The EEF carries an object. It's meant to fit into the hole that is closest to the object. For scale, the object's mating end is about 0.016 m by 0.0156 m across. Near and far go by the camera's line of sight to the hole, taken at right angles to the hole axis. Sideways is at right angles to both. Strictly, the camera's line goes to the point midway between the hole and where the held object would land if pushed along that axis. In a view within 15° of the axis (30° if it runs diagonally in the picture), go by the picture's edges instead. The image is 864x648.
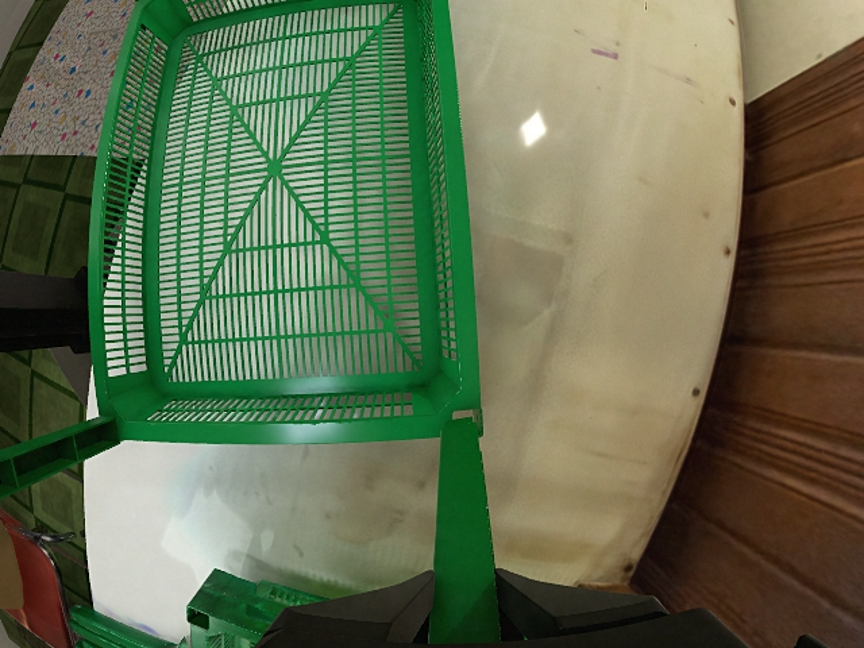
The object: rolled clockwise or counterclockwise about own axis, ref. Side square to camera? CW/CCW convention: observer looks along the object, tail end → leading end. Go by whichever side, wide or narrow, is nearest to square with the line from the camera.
Counterclockwise

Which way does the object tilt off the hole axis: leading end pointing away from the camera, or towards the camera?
Towards

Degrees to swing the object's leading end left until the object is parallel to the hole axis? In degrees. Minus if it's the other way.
10.8

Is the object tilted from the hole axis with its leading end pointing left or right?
Right

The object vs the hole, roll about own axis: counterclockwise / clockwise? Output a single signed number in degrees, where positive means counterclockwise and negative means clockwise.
7.4

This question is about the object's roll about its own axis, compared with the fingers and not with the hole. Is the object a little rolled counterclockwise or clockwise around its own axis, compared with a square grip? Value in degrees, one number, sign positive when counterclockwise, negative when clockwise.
8.7
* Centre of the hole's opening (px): (466, 423)
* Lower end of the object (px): (460, 430)
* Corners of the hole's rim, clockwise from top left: (452, 411), (480, 409), (481, 435), (453, 438)
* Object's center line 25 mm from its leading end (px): (461, 454)
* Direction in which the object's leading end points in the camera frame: [0.04, -0.22, 0.97]
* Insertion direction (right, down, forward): [-0.06, -0.02, 1.00]
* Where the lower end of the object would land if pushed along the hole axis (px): (457, 424)
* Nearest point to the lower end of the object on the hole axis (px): (470, 429)
